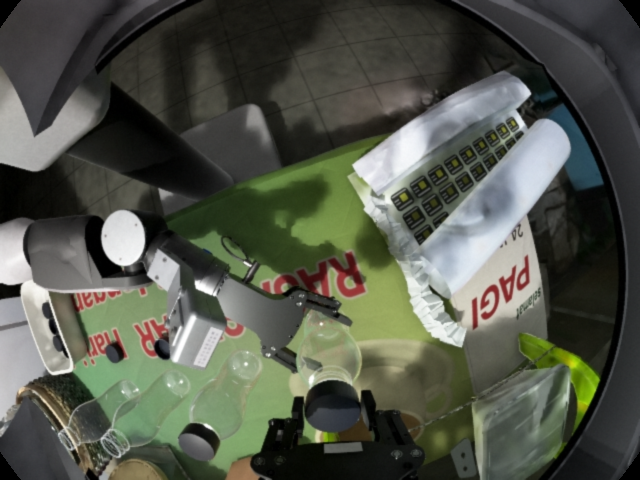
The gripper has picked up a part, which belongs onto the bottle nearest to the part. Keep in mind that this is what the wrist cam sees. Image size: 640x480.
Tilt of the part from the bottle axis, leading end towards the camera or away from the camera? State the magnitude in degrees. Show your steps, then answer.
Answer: If it were straight, the part would be seen about 34° from end-on
It's seen about 39° from end-on
Its tail end leans 39 - 34 = 5° away from the camera, so its leading end points towards the camera
Answer: 5° towards
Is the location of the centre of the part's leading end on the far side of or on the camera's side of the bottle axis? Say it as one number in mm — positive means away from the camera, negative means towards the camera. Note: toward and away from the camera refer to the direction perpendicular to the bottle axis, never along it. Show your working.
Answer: Leading end at [332, 400], bottle at [331, 396]
Gap along the axis ≈ 6.6 mm
Pushed straight on, it lands at [331, 395]
Its miss has a component of 0.2 px towards the camera
Scale that way ≈ 1.02 px/mm
Offset = 0.2 / 1.02 = 0.2 mm
Answer: -0.2
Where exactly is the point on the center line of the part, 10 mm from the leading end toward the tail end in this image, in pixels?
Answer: [332, 408]
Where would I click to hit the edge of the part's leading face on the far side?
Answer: [333, 418]
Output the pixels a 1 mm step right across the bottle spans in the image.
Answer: 1.3
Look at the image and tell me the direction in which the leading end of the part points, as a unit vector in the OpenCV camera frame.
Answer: [-0.01, -0.06, 1.00]
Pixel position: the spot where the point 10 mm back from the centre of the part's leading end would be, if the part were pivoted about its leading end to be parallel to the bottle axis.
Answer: [332, 407]
